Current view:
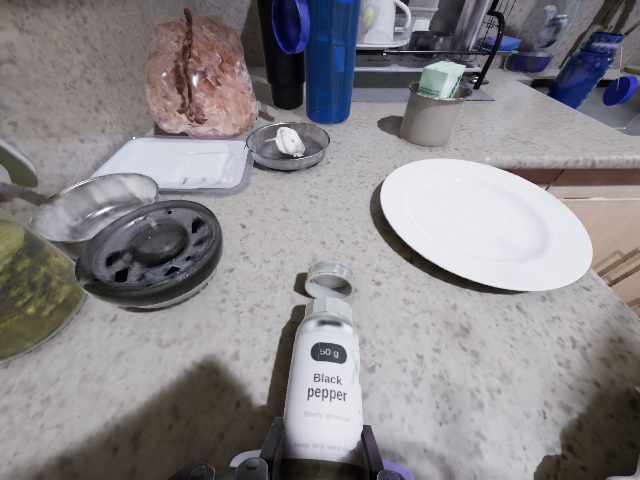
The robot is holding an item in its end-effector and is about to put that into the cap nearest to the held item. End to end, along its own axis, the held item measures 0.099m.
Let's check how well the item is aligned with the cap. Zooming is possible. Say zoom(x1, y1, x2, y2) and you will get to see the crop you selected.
zoom(100, 130, 450, 480)
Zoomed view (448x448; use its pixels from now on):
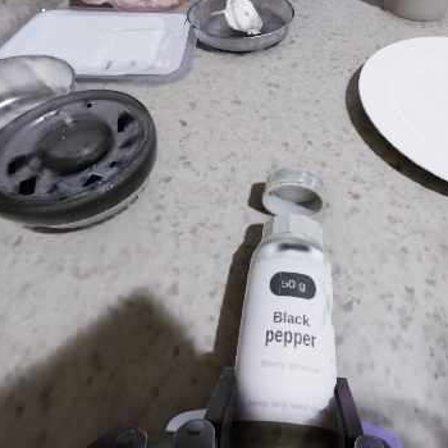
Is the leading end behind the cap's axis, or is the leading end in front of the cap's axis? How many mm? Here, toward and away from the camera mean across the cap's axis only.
0.2 mm behind
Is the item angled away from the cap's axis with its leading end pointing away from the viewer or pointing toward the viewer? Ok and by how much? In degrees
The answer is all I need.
4° away
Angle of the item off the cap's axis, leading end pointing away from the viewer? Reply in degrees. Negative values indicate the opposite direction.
4
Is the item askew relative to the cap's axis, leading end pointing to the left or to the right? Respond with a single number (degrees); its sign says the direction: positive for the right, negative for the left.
-1
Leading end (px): (292,231)
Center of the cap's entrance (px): (293,202)
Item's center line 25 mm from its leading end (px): (290,271)
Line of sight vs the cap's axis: 56°
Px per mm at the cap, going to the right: 1.5
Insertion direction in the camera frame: [0.08, -0.70, 0.71]
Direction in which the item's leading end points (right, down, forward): [0.07, -0.65, 0.76]
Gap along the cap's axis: 20.8 mm
